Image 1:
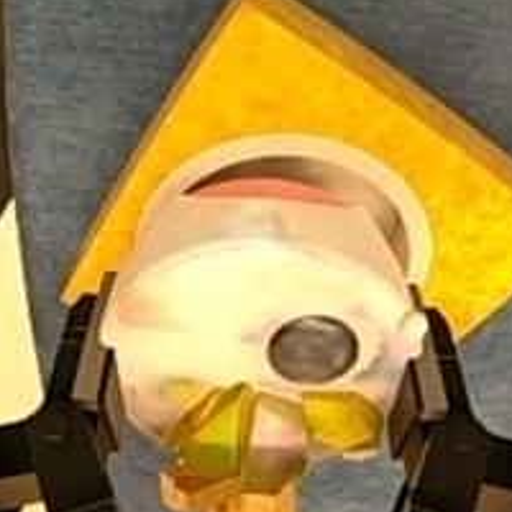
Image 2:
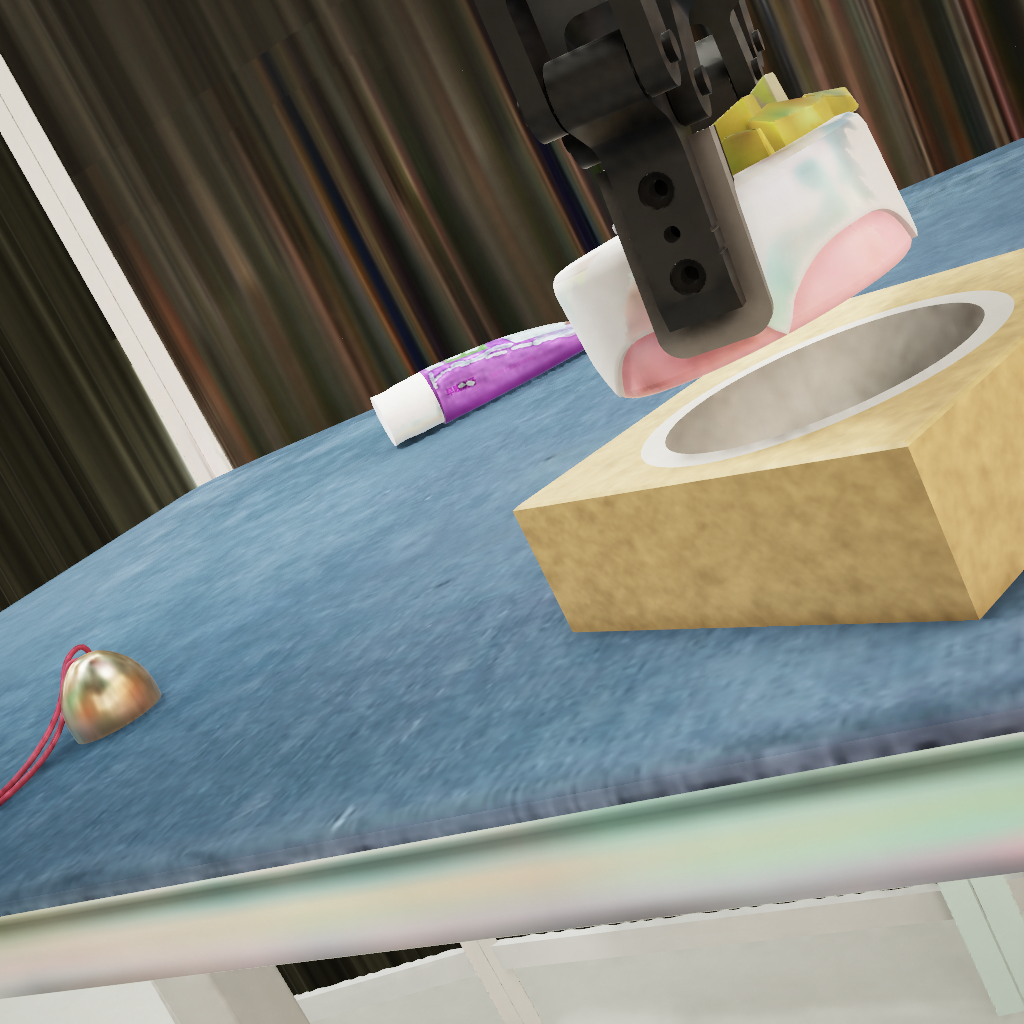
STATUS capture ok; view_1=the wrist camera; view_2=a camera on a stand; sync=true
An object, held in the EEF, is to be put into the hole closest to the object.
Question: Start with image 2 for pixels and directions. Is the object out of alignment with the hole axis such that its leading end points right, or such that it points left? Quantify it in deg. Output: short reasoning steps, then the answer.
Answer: Leading end at [762, 322]
10 mm back along its center line: [740, 280]
If it were straight, that would be at [743, 279]
The difference has a component of 3.3 px left
At about 4.91 px/mm, that's 3.3 / 4.91 = 0.7 mm
Its back end leans asin(0.7 / 10) = 4° that way, so its leading end points right
Answer: 4° right
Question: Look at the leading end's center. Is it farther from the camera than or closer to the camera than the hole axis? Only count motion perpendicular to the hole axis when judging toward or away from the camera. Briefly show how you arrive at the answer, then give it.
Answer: Image 2: leading end at [762, 322], hole at [817, 376]
Image 1: leading end at [260, 293], hole at [283, 267]
Let g be the gap along the axis, d the offset away from image 2's camera, and s the offset to the right in image 2
s ≈ -6.1 mm
In image 2 it looks 15.0 mm out along the axis: 0.98 g + 0.22 d = 15.0
In image 1 it looks -5.9 mm across the axis (right is positive): 1.0 d + 0.09 s = -5.9
Solving: g = 16.5 mm, d = -5.4 mm
Answer: Closer
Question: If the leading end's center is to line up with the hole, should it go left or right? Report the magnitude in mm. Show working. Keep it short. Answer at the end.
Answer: Leading end at [762, 322], hole at [817, 376]
Gap along the axis ≈ 16.6 mm
Pushed straight in, it lands at [792, 393]
Its miss has a component of 29.5 px left
Scale that way ≈ 4.79 px/mm
Offset = 29.5 / 4.79 = 6.2 mm
Answer: 6.2 mm right
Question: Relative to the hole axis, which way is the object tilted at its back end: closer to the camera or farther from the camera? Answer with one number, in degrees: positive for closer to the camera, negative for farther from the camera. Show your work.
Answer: If it were straight, the object would be seen about 80° from end-on
It's seen about 82° from end-on
Its back end leans 82 - 80 = 2° farther from the camera, so its leading end points closer to the camera
Answer: -2
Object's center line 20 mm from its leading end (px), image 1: [260, 350]
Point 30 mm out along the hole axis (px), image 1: [284, 348]
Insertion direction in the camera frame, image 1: [0.00, -0.61, 0.79]
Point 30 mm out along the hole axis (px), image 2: [763, 249]
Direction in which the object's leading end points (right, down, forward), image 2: [0.49, 0.86, 0.17]
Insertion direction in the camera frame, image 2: [0.43, 0.87, 0.22]
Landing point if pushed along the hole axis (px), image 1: [261, 251]
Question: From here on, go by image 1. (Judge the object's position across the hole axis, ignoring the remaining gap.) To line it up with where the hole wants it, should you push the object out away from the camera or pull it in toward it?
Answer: Push out
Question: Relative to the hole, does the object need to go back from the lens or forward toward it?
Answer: Back from the lens, 5.5 mm.
